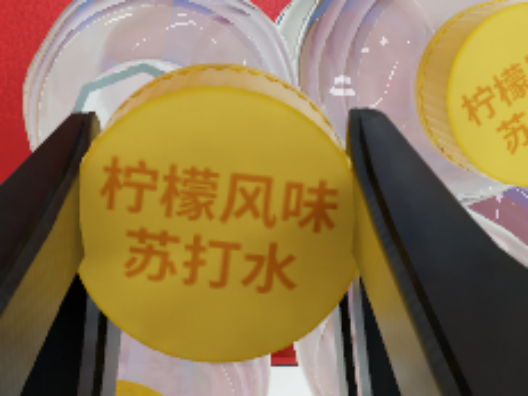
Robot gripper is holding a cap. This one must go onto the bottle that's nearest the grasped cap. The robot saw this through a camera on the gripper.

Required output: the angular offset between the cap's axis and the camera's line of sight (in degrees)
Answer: 13°
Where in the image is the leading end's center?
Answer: (218, 190)
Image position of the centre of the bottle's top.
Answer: (143, 147)
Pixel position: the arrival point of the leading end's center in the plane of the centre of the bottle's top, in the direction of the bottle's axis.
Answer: (216, 157)
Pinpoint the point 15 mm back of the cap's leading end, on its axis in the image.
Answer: (216, 222)
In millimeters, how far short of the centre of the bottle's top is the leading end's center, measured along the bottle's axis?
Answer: Hard to tell from nearly end-on: probably 24 to 39 mm. A look from the side would help.
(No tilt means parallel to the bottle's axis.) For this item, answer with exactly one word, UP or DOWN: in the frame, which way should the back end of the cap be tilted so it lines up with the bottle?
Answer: UP
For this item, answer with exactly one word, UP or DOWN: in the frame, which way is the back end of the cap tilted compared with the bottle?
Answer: DOWN
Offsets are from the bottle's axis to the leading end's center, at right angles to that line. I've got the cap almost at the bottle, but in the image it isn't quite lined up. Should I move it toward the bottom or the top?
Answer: top
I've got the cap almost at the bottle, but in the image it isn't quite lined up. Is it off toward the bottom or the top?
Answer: bottom
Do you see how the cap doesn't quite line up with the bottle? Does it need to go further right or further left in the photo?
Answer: It needs to go further left.
